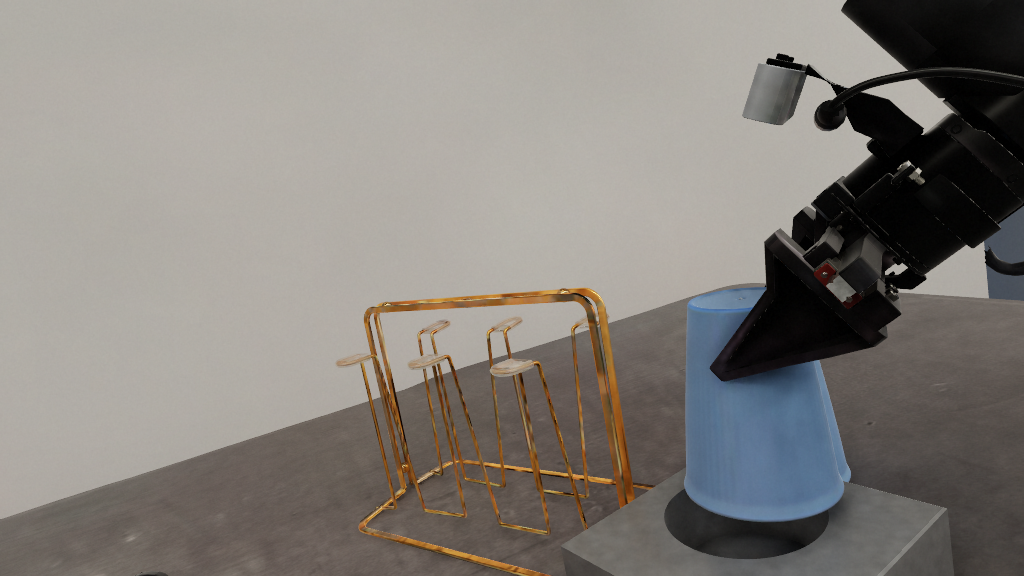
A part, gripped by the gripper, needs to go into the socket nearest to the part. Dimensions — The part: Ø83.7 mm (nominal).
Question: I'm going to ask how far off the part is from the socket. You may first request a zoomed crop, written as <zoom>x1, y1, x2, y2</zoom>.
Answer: <zoom>610, 196, 990, 576</zoom>
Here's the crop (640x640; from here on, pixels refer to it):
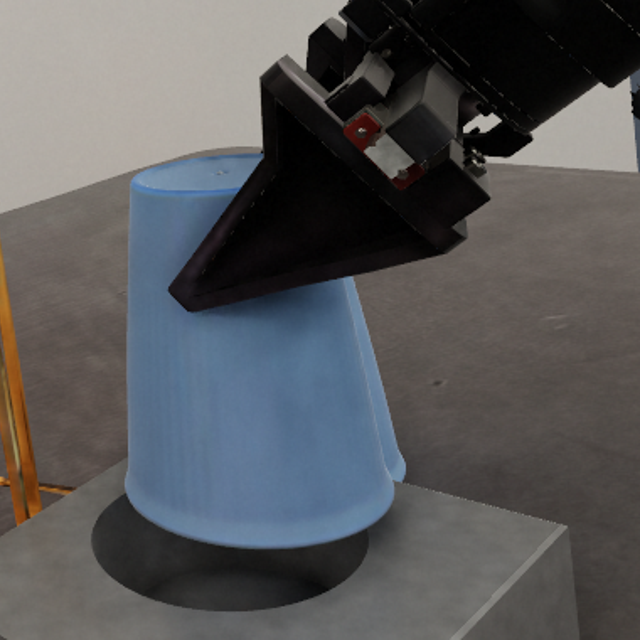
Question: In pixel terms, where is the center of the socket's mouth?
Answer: [223, 532]
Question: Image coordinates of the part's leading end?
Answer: [253, 484]
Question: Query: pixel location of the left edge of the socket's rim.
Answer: [91, 536]
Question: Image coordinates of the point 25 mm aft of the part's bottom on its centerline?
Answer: [246, 413]
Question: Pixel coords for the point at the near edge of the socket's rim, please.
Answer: [233, 611]
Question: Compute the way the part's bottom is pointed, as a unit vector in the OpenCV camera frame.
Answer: [0.16, 0.98, 0.15]
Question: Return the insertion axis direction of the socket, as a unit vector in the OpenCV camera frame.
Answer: [0.20, 0.97, 0.15]
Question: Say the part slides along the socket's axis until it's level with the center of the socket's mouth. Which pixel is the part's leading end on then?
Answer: [258, 511]
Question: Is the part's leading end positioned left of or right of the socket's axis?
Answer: Right
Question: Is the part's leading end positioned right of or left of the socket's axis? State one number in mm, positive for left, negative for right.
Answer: -12
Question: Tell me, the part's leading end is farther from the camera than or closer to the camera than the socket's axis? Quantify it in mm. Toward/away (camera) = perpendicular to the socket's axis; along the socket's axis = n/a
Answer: 12 mm farther
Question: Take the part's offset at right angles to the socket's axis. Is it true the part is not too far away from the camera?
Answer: No
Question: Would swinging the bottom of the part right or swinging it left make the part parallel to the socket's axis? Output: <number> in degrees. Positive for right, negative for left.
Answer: 2
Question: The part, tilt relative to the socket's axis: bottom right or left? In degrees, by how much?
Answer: 2° left
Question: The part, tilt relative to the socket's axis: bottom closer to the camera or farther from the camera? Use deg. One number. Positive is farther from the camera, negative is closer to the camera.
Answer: -1
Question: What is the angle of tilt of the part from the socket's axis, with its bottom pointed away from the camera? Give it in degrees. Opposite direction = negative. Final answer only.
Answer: -1
